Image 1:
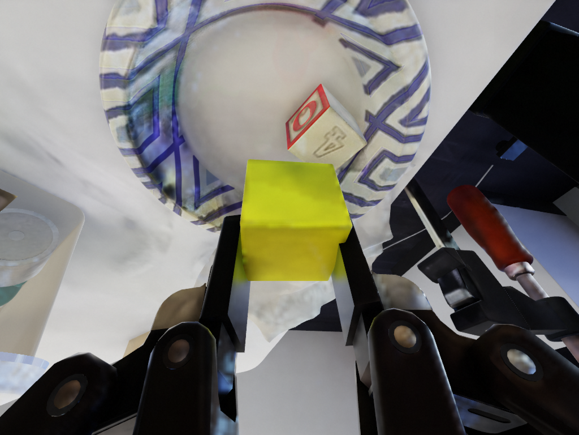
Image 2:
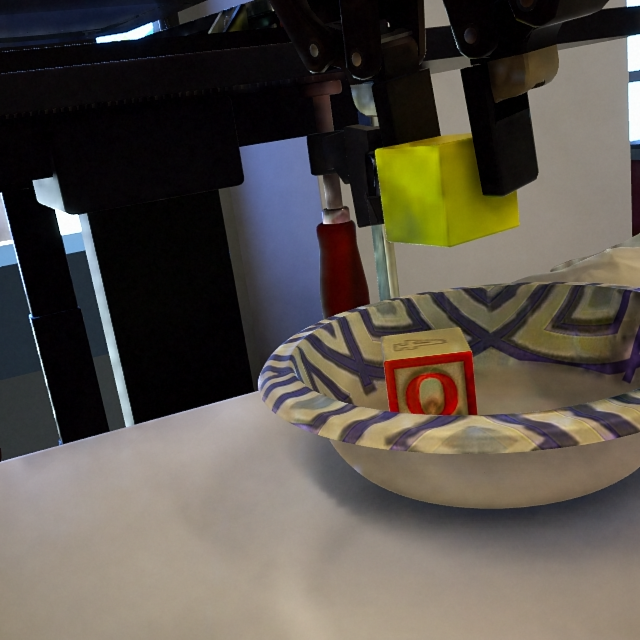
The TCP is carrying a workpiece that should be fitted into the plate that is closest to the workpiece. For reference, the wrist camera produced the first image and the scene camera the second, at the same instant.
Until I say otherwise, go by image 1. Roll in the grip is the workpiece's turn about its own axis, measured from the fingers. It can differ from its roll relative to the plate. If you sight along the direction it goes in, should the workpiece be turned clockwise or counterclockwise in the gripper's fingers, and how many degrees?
Counterclockwise, 8 degrees
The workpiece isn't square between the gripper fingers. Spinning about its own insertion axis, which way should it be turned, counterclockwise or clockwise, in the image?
counterclockwise
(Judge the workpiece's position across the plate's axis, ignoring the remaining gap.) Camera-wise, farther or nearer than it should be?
Nearer
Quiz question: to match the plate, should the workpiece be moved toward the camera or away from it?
Away from it
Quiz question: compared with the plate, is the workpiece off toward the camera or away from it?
Toward it
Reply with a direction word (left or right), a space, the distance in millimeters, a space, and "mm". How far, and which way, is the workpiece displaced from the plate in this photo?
right 5 mm
